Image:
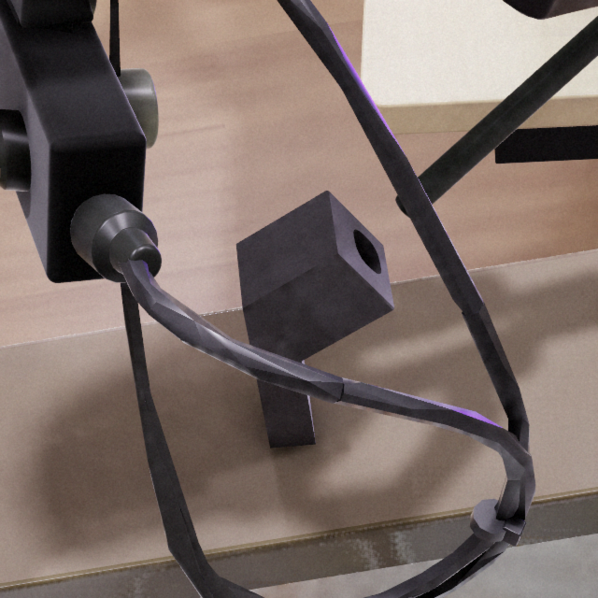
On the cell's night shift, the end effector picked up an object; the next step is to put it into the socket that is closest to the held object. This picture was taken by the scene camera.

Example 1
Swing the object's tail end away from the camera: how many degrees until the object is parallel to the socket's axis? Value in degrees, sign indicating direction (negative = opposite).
-9

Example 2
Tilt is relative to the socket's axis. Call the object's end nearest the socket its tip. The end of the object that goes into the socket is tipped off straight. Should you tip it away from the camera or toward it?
away

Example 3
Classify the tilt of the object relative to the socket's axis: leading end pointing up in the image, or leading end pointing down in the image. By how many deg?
down, 12 degrees

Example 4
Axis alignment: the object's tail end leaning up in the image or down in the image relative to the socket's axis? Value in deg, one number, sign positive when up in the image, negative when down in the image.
12

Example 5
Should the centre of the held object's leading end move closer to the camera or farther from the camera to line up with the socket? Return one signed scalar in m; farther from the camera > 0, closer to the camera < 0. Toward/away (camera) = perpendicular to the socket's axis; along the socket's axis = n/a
-0.002
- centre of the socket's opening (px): (367, 251)
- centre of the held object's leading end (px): (402, 210)
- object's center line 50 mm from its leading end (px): (538, 89)
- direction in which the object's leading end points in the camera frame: [-0.73, 0.65, 0.21]

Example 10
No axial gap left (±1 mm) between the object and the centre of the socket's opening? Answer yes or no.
no
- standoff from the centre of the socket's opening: 0.014 m
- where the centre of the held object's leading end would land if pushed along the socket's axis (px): (360, 235)
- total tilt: 15 degrees
